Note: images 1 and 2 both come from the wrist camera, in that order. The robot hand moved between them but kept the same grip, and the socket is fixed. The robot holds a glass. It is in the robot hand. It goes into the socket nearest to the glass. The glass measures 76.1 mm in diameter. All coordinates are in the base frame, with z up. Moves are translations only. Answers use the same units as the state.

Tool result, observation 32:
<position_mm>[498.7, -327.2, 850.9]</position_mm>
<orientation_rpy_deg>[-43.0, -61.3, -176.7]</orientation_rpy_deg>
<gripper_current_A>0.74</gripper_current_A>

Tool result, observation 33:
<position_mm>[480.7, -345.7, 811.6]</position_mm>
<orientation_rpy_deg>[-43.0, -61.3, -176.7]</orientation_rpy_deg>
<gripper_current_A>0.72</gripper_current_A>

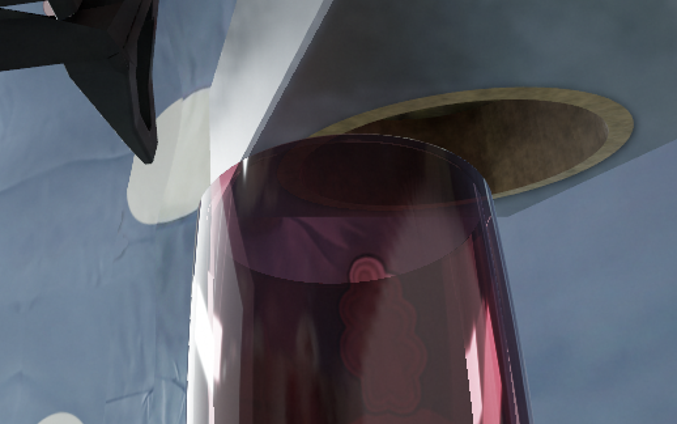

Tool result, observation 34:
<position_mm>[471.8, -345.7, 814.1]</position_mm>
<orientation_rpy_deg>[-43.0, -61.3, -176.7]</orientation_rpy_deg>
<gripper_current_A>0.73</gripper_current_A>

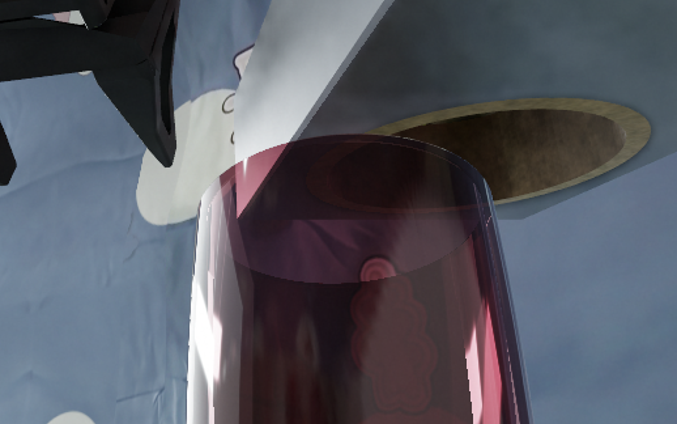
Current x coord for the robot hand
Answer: 471.8 mm

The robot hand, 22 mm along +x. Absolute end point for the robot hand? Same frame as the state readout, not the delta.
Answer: [493.8, -345.7, 814.1]

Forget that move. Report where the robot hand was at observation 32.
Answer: [498.7, -327.2, 850.9]
